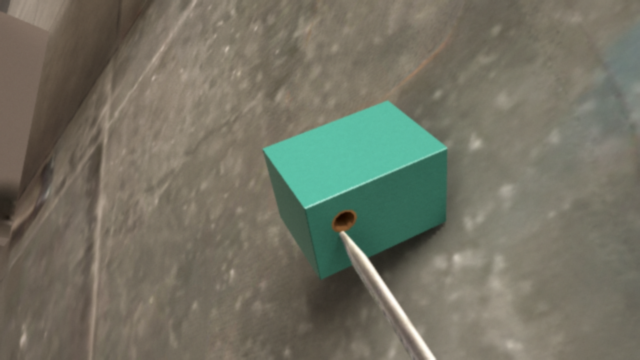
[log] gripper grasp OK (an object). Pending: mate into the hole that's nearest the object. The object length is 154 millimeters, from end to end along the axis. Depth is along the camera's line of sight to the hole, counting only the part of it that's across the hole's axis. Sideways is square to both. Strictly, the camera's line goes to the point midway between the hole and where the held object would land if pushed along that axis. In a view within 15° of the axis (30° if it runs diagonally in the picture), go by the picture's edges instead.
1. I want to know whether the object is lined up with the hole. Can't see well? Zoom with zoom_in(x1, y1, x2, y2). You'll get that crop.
zoom_in(290, 200, 400, 310)
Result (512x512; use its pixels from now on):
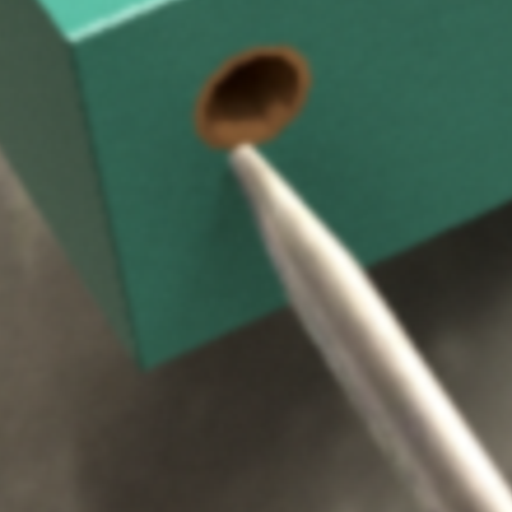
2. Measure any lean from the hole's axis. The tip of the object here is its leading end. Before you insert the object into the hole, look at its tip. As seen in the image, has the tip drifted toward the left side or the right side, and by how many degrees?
The right side, 3 degrees
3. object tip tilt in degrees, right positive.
3
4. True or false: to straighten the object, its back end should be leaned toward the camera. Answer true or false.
false
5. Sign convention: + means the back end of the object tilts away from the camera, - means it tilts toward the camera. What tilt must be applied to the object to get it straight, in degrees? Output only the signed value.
+3
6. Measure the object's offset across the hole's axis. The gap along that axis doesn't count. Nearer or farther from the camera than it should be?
farther
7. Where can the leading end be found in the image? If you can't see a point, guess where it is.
x=241, y=156
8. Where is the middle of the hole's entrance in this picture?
x=252, y=98
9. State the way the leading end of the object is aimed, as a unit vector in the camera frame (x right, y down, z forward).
[-0.36, -0.52, 0.78]
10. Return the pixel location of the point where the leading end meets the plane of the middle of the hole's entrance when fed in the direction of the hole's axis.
x=237, y=150
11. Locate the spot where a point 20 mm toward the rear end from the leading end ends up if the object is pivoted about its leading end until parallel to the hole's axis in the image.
x=381, y=341
